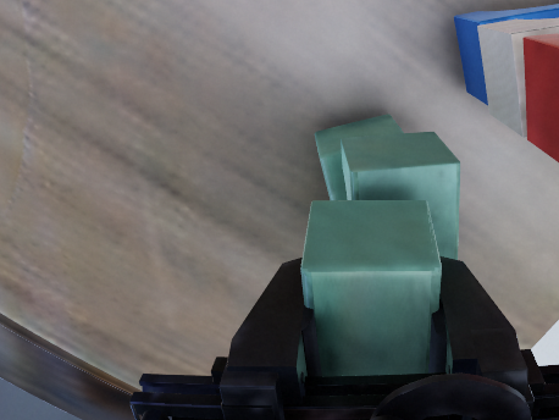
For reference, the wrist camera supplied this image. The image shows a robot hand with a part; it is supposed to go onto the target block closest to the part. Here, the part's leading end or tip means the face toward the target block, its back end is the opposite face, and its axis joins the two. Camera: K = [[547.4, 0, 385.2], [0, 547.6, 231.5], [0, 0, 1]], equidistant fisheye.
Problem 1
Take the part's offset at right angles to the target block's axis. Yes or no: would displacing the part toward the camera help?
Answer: Yes
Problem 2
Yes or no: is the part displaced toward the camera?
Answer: No
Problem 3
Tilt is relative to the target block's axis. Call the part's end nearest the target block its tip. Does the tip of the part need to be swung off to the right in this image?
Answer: No.
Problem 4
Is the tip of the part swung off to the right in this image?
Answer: Yes.
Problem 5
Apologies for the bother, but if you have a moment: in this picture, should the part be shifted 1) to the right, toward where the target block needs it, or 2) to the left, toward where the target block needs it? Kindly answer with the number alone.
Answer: 1
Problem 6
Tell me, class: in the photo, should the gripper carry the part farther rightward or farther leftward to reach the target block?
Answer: It should carry it farther rightward.
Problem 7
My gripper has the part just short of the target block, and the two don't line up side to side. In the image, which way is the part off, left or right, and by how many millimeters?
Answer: Left, 12.4 mm
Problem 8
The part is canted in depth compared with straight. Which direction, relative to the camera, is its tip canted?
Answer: Toward the camera
